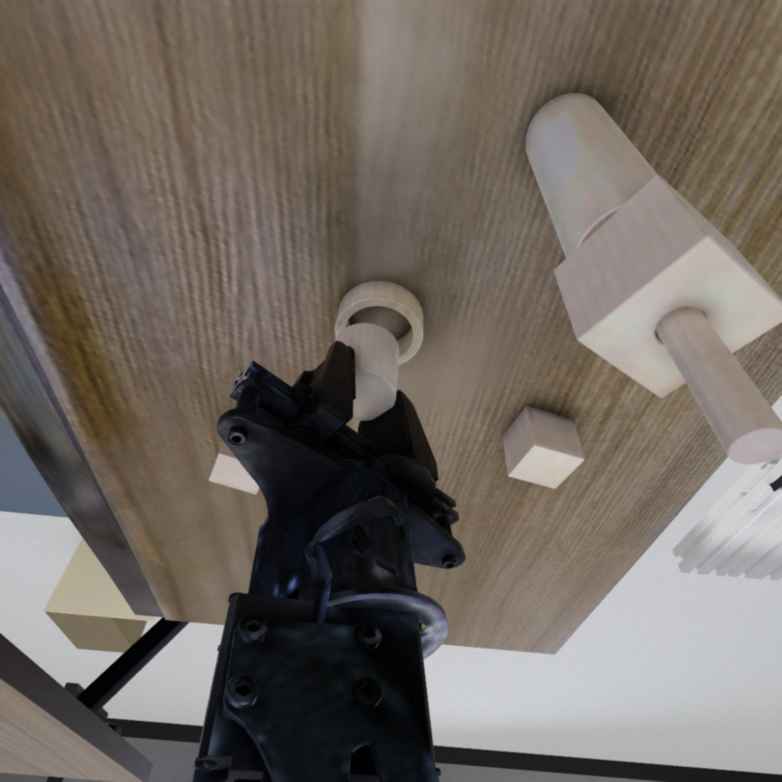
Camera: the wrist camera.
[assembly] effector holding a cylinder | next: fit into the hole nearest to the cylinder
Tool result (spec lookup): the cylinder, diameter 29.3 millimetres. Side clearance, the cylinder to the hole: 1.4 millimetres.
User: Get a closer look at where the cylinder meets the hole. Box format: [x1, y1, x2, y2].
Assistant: [270, 210, 460, 400]
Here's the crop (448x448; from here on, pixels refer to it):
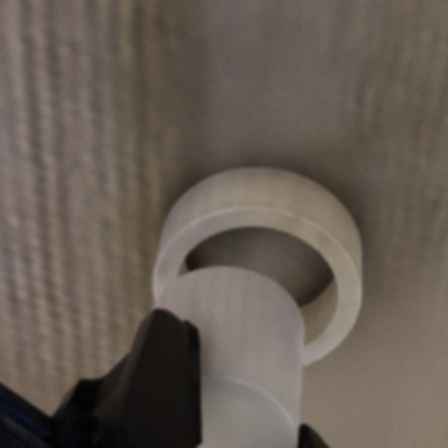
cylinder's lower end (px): (227, 328)
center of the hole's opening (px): (256, 296)
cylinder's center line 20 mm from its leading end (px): (218, 398)
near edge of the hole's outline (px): (265, 228)
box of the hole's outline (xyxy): [174, 227, 338, 358]
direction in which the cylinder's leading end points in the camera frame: [0.05, -0.68, 0.73]
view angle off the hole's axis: 37.9°
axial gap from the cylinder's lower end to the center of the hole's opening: 13.9 mm
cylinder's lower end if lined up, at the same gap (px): (251, 340)
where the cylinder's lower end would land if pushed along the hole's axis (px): (233, 284)
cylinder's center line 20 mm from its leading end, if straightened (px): (218, 399)

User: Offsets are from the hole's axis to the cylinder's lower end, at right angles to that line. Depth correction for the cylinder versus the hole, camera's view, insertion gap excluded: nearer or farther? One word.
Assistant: farther

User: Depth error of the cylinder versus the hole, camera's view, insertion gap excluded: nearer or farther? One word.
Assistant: nearer

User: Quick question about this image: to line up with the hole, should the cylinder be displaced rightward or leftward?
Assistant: It should be displaced rightward.

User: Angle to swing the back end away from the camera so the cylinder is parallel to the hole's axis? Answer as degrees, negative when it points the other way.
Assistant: 0.5

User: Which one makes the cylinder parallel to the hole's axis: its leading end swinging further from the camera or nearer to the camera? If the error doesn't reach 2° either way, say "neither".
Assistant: neither

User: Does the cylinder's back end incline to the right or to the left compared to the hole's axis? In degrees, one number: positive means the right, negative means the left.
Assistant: -0.1
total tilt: 0.6°
